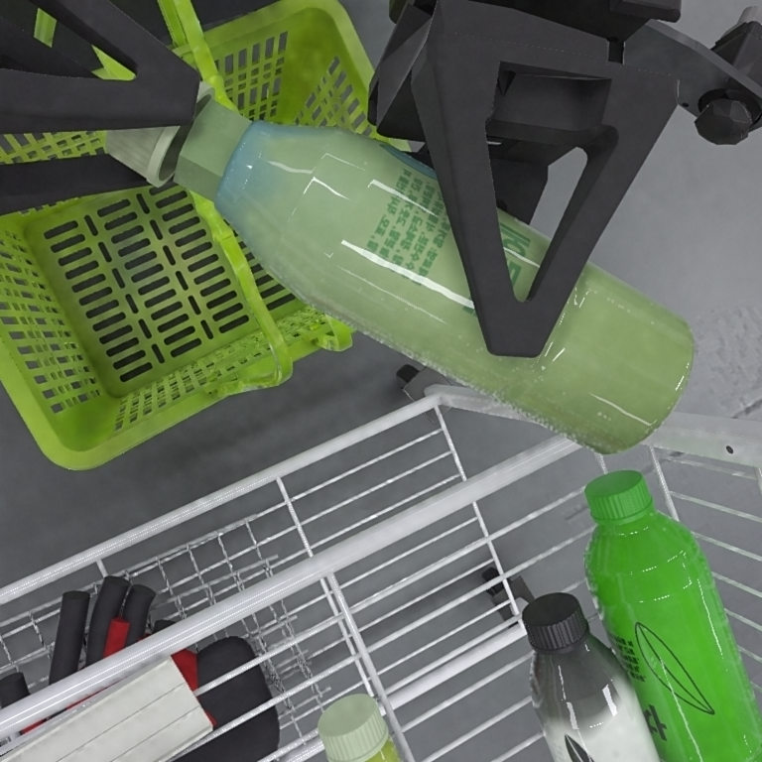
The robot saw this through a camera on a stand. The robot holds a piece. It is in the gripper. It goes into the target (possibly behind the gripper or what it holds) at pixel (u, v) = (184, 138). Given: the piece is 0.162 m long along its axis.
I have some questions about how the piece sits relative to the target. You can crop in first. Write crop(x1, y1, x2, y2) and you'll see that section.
crop(50, 0, 450, 400)
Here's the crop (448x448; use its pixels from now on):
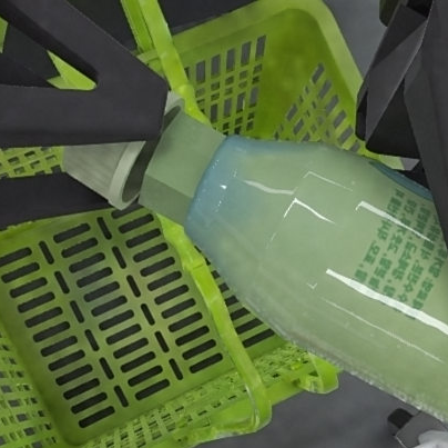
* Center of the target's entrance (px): (151, 154)
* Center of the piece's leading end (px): (161, 159)
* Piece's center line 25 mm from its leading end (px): (250, 208)
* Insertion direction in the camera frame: [-0.83, -0.51, -0.24]
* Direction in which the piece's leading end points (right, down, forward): [-0.87, -0.44, -0.21]
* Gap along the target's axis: 0.28 cm
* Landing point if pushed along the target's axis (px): (152, 152)

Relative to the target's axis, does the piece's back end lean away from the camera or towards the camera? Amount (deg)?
0.9° towards

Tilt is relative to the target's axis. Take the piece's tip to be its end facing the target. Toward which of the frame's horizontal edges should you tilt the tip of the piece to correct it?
Toward the top edge

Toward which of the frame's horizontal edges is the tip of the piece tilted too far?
Toward the bottom edge
